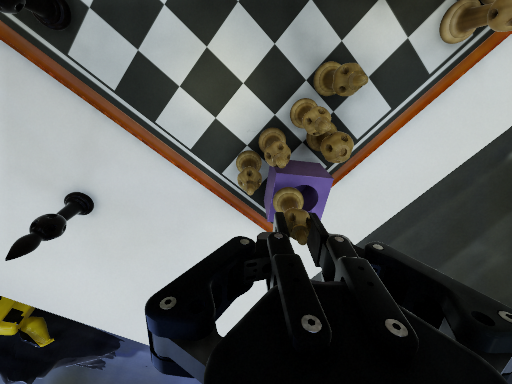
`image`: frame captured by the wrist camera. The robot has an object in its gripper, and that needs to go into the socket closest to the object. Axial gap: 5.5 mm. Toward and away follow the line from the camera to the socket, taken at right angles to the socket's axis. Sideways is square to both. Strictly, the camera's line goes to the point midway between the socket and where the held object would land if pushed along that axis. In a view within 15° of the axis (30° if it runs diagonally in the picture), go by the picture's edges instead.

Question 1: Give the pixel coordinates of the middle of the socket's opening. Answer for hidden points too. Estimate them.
(302, 199)
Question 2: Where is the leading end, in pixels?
(287, 200)
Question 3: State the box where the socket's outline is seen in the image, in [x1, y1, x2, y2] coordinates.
[286, 184, 318, 213]
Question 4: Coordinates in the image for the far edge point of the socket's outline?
(307, 211)
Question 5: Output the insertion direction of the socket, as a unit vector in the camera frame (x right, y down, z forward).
[-0.05, -0.46, 0.89]
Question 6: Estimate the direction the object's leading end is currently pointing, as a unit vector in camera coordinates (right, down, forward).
[0.00, -0.34, 0.94]
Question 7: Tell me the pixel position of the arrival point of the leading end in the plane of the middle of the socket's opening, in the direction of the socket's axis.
(286, 197)
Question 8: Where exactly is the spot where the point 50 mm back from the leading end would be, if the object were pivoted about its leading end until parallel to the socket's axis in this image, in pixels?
(300, 235)
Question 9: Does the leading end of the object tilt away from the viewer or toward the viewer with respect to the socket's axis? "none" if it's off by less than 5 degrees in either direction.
Away
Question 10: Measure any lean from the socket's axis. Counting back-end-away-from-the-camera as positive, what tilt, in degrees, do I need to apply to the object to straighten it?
8 degrees
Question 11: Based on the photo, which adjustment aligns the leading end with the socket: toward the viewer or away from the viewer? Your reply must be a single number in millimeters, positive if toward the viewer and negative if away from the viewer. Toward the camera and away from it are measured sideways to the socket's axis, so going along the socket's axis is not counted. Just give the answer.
-8.4
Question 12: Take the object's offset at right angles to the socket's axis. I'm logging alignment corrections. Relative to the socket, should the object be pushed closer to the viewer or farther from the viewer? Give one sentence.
It should be pushed farther from the viewer.
